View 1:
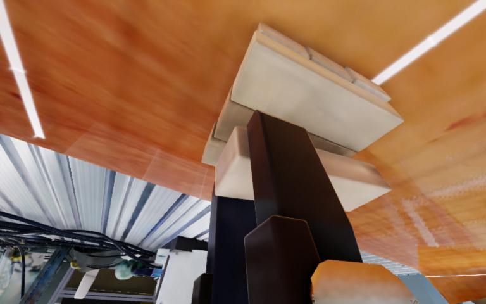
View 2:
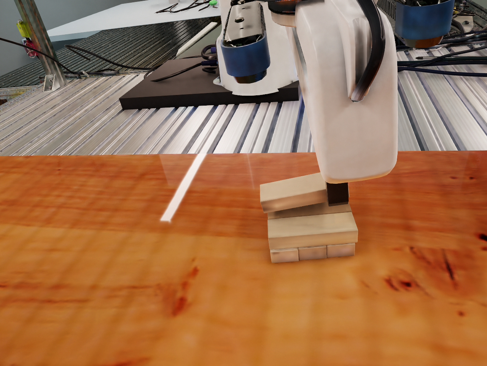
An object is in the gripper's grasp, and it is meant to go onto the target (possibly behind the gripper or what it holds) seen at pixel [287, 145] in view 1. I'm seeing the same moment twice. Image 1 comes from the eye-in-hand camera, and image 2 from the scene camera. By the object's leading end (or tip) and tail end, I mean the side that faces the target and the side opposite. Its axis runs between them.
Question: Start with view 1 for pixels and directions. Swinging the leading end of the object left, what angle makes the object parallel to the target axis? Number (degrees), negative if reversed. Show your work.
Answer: Leading end at (299, 164)
10 mm back along its center line: (307, 183)
If it were straight, that would be at (303, 183)
The difference has a component of 3.3 px right
At about 2.44 px/mm, that's 3.3 / 2.44 = 1.4 mm
Its tail end leans asin(1.4 / 10) = 8° that way, so its leading end points left
Answer: -8

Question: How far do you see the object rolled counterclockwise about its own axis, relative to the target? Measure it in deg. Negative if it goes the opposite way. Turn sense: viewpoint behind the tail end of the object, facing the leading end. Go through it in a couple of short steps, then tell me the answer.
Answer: Across its leading end, its midline runs from (285, 178) to (317, 147)
Matched to the target, that would run from (285, 178) to (317, 147)
So it's rolled about 0°
Answer: 0

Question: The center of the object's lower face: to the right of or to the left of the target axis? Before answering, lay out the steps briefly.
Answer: Leading end at (299, 164), target at (287, 145)
Gap along the axis ≈ 14.1 mm
Pushed straight on, it lands at (294, 143)
Its miss has a component of 8.1 px right
Scale that way ≈ 1.96 px/mm
Offset = 8.1 / 1.96 = 4.1 mm
Answer: right
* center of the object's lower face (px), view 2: (304, 196)
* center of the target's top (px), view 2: (307, 206)
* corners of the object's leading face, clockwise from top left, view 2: (263, 196), (344, 180), (349, 197), (263, 213)
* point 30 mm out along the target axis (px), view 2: (306, 180)
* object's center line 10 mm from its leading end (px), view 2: (302, 188)
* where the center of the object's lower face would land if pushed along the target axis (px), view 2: (305, 209)

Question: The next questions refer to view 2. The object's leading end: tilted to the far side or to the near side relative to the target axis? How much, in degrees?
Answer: far side, 4 degrees

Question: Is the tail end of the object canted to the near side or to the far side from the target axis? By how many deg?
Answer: near side, 4 degrees
